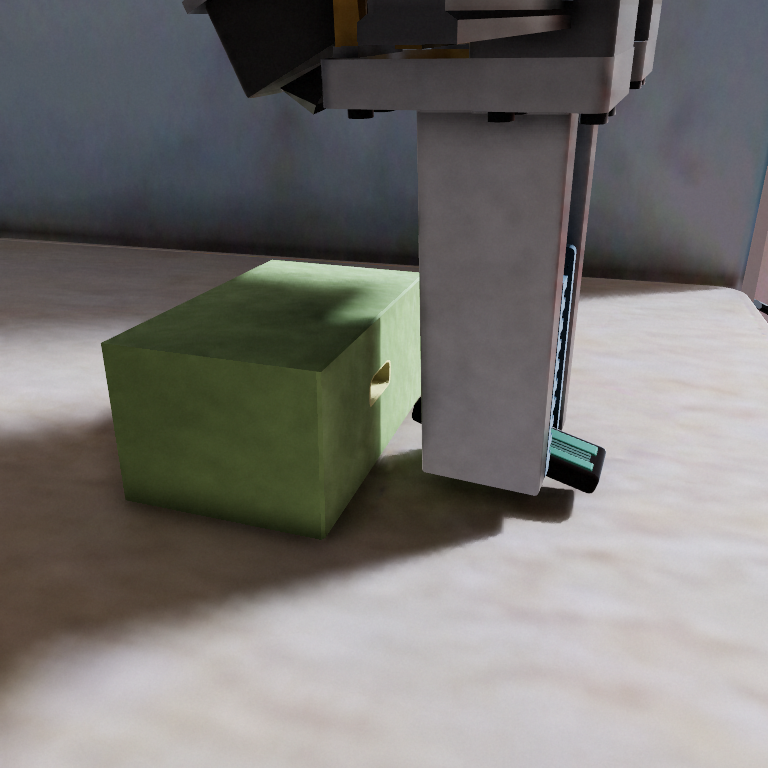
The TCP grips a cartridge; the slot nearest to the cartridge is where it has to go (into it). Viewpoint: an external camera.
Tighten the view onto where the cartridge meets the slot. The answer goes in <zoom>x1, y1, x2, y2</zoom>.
<zoom>300, 200, 690, 590</zoom>
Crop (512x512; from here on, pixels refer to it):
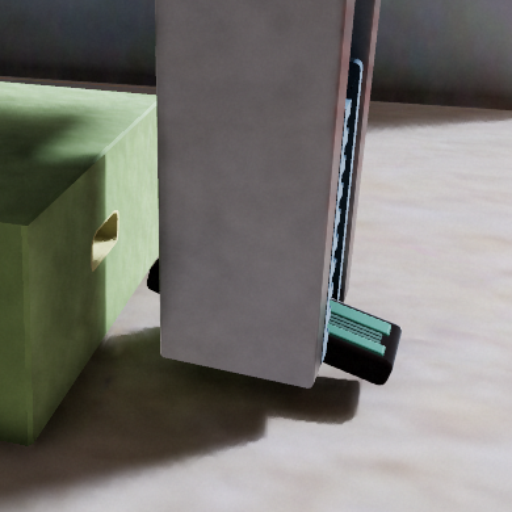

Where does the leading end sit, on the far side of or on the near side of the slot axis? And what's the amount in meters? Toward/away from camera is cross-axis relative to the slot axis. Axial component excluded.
0.0009 m to the far side

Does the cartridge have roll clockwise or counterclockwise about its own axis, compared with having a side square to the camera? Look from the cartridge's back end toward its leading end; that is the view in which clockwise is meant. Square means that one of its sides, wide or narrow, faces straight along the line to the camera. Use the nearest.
counterclockwise

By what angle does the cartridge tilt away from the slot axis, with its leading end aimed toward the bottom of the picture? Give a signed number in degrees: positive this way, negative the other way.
-14.3

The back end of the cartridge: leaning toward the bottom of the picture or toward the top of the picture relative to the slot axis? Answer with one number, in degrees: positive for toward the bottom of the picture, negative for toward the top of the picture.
14.3

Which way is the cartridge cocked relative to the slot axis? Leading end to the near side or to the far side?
near side

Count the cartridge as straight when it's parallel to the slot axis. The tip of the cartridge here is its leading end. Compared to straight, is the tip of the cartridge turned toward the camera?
Yes
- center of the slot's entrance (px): (105, 238)
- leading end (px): (159, 260)
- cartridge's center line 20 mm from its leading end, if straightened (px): (280, 277)
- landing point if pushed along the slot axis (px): (105, 253)
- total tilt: 14.5°
